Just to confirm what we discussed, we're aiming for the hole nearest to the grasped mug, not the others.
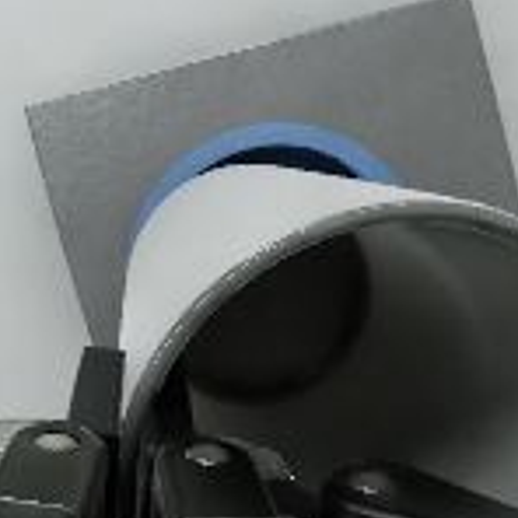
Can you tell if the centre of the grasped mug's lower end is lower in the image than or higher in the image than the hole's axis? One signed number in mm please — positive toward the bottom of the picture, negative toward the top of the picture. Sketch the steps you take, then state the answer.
Leading end at [250, 285], hole at [280, 275]
Gap along the axis ≈ 4.5 mm
Pushed straight in, it lands at [248, 282]
Its miss has a component of 6.7 px toward the bottom of the picture
Scale that way ≈ 3.38 px/mm
Offset = 6.7 / 3.38 = 2.0 mm
Answer: 2.0
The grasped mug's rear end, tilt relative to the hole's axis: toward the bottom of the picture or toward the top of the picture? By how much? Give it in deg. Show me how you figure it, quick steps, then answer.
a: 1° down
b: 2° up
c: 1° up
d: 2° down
Leading end at [250, 285]
50 mm back along its center line: [288, 336]
If it were straight, that would be at [272, 329]
The difference has a component of 8.1 px toward the bottom of the picture
At about 4.2 px/mm, that's 8.1 / 4.2 = 1.9 mm
Its rear end leans asin(1.9 / 50) = 2° that way, so its leading end points toward the top of the picture
Answer: d
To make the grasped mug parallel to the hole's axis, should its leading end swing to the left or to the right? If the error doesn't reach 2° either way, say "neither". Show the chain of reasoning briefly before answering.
Leading end at [250, 285]
50 mm back along its center line: [288, 336]
If it were straight, that would be at [272, 329]
The difference has a component of 15.8 px to the right
At about 4.35 px/mm, that's 15.8 / 4.35 = 3.6 mm
Its rear end leans asin(3.6 / 50) = 4° that way, so its leading end points to the left
Answer: right
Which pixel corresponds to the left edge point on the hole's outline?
[148, 277]
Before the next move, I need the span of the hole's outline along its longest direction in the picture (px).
259 px
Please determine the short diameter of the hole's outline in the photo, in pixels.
251 px
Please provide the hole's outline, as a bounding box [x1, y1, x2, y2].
[148, 144, 407, 398]
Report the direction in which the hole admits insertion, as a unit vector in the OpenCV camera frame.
[-0.19, 0.02, 0.98]
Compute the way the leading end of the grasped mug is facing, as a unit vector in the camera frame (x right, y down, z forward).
[-0.26, -0.02, 0.96]
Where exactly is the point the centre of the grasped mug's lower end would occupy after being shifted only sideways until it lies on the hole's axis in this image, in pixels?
[282, 278]
